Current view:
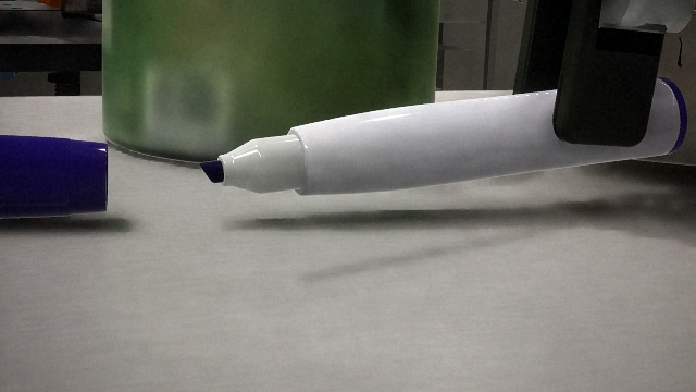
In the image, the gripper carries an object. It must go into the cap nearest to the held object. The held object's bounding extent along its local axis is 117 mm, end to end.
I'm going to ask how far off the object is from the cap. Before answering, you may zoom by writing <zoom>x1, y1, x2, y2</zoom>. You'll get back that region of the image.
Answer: <zoom>20, 0, 370, 350</zoom>
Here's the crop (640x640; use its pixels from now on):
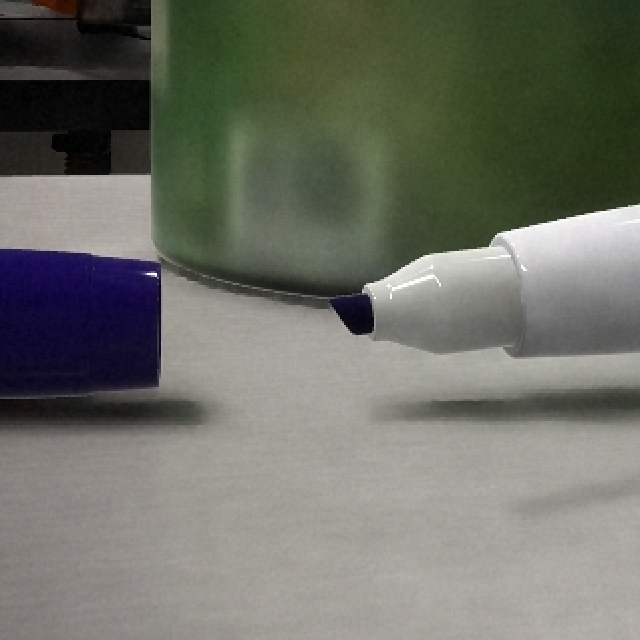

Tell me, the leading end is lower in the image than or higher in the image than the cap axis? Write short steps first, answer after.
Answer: Leading end at [329, 310], cap at [159, 325]
Gap along the axis ≈ 19.5 mm
Pushed straight in, it lands at [159, 308]
Its miss has a component of 16.1 px toward the top of the picture
Scale that way ≈ 8.68 px/mm
Offset = 16.1 / 8.68 = 1.9 mm
=> higher

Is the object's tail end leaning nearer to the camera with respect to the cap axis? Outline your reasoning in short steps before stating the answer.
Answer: If it were straight, the object would be seen about 93° from end-on
It's seen about 103° from end-on
Its tail end leans 103 - 93 = 10° further from the camera, so its leading end points nearer to the camera
=> no

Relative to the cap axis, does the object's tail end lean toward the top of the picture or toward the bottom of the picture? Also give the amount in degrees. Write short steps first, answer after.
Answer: Leading end at [329, 310]
30 mm back along its center line: [570, 280]
If it were straight, that would be at [583, 313]
The difference has a component of 32.6 px toward the top of the picture
At about 8.36 px/mm, that's 32.6 / 8.36 = 3.9 mm
Its tail end leans asin(3.9 / 30) = 7° that way, so its leading end points toward the bottom of the picture
=> up, 7 deg

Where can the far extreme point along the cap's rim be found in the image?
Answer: [161, 324]

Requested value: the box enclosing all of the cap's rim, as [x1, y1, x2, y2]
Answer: [158, 270, 161, 379]

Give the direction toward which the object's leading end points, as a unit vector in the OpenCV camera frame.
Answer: [-0.93, 0.13, -0.33]

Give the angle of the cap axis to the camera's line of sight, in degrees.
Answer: 89 deg
